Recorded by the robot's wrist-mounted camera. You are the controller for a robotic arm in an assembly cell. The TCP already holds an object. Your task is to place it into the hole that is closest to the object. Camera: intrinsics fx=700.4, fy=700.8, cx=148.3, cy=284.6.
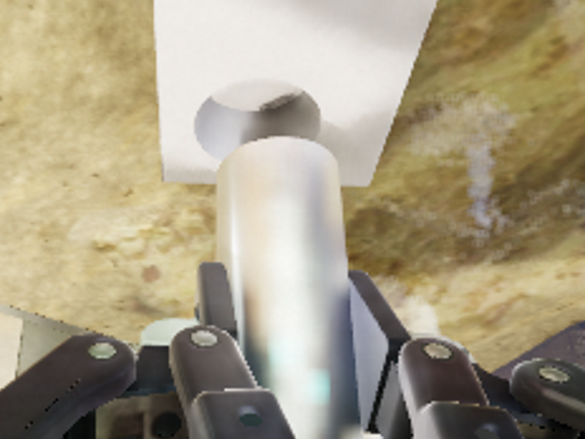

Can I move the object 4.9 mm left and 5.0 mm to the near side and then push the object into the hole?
No. That move goes the wrong way. Swing the object's back end 3.7 deg to the near side, pivoting on its leading end. Shift the object 4.9 mm left and 5.0 mm to the far side. Then push it straight in.
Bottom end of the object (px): (276,173)
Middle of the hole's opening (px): (256,126)
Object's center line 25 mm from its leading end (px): (279,257)
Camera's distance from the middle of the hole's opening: 20.5 cm
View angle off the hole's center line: 47.7 deg
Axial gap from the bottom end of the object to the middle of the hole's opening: 21.1 mm
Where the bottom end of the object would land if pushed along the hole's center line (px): (274,112)
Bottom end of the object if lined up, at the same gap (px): (258,186)
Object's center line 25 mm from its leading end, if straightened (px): (279,254)
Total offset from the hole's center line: 6.9 mm
